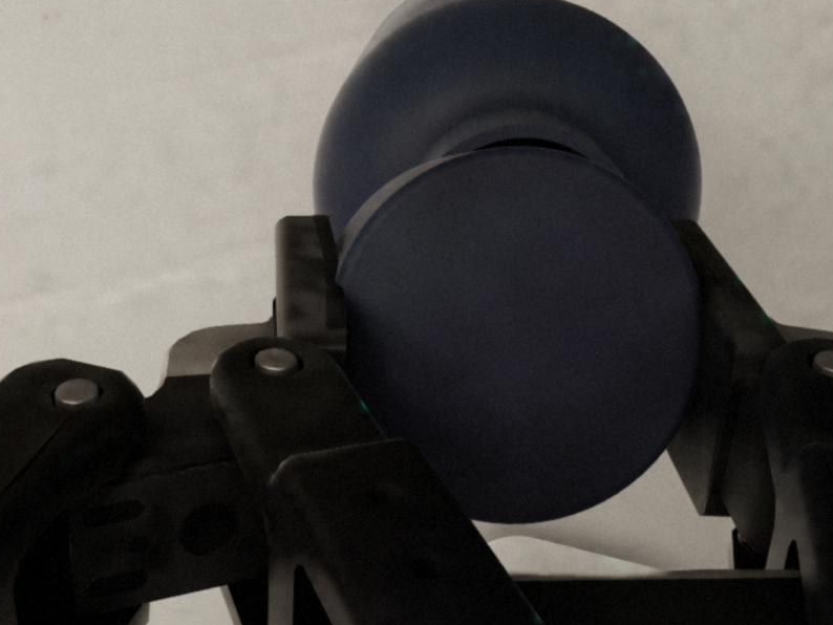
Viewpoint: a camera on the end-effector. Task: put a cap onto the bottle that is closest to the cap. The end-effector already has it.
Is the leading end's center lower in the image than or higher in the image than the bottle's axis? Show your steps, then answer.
Leading end at (480, 314), bottle at (521, 243)
Gap along the axis ≈ 31.9 mm
Pushed straight on, it lands at (471, 260)
Its miss has a component of 18.4 px down in the image
Scale that way ≈ 6.35 px/mm
Offset = 18.4 / 6.35 = 2.9 mm
Answer: Lower

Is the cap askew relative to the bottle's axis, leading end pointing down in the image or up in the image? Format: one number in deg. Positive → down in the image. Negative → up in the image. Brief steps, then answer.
Leading end at (480, 314)
20 mm back along its center line: (506, 330)
If it were straight, that would be at (487, 359)
The difference has a component of 27.6 px up in the image
At about 8.24 px/mm, that's 27.6 / 8.24 = 3.3 mm
Its tail end leans asin(3.3 / 20) = 9° that way, so its leading end points down in the image
Answer: 9

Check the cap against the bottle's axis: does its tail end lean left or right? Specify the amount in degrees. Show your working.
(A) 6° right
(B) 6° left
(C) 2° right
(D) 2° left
Leading end at (480, 314)
20 mm back along its center line: (506, 330)
If it were straight, that would be at (487, 359)
The difference has a component of 18.3 px right
At about 8.65 px/mm, that's 18.3 / 8.65 = 2.1 mm
Its tail end leans asin(2.1 / 20) = 6° that way, so its leading end points left
Answer: A

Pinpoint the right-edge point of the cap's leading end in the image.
(640, 316)

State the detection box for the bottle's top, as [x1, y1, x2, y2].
[401, 123, 644, 357]

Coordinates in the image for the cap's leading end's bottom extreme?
(479, 473)

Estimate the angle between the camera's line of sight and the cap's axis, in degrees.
10°

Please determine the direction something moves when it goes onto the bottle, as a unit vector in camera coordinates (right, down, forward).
[0.08, -0.25, 0.97]

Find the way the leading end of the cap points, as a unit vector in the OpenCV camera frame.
[-0.03, -0.08, 1.00]
